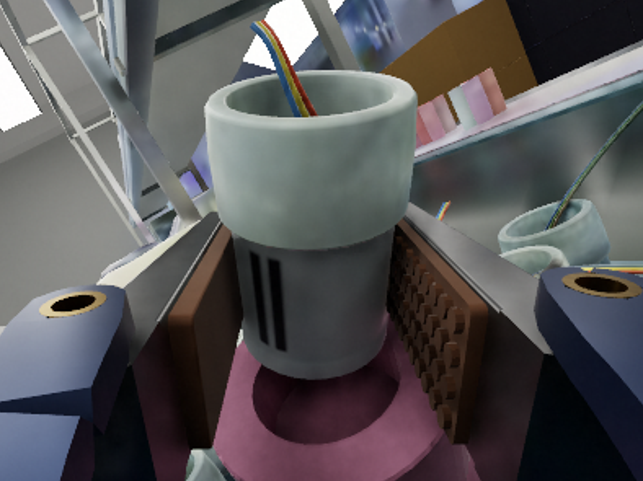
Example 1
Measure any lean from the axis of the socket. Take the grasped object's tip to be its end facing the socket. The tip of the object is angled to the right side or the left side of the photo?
It is angled to the left side.
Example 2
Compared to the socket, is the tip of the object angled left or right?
Left.
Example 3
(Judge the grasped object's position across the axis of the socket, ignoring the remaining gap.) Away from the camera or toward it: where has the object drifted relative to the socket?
Away from it
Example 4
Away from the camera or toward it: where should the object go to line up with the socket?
Toward it
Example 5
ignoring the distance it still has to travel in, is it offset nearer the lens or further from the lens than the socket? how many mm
further from the lens, 10.6 mm
